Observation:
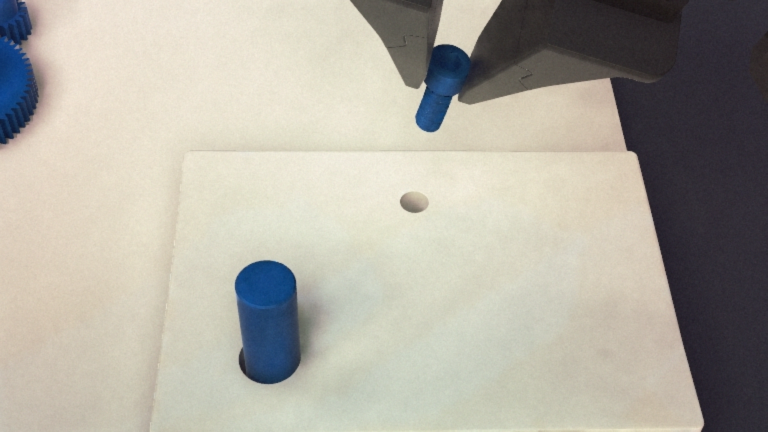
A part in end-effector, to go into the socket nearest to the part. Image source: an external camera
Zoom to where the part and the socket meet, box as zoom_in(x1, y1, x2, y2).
zoom_in(320, 0, 570, 250)
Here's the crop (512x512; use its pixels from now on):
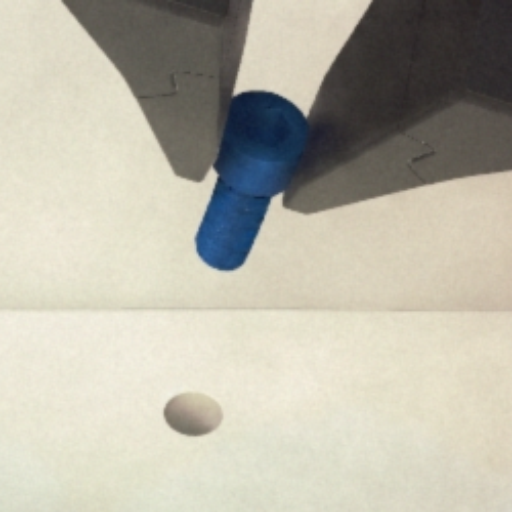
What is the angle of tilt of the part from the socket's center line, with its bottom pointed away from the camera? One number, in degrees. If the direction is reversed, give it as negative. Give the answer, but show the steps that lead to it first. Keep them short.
If it were straight, the part would be seen about 46° from end-on
It's seen about 39° from end-on
Its rear end leans 46 - 39 = 7° towards the camera, so its bottom points away from the camera
Final answer: 7
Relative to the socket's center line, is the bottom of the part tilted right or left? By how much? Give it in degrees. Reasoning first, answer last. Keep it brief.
Bottom at (220, 249)
20 mm back along its center line: (252, 161)
If it were straight, that would be at (230, 144)
The difference has a component of 23.3 px right
At about 7.31 px/mm, that's 23.3 / 7.31 = 3.2 mm
Its rear end leans asin(3.2 / 20) = 9° that way, so its bottom points left
Final answer: 9 degrees left
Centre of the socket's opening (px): (193, 413)
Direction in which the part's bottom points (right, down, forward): [-0.18, 0.52, 0.83]
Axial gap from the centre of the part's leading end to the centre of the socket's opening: 35.3 mm
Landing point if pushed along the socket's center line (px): (205, 411)
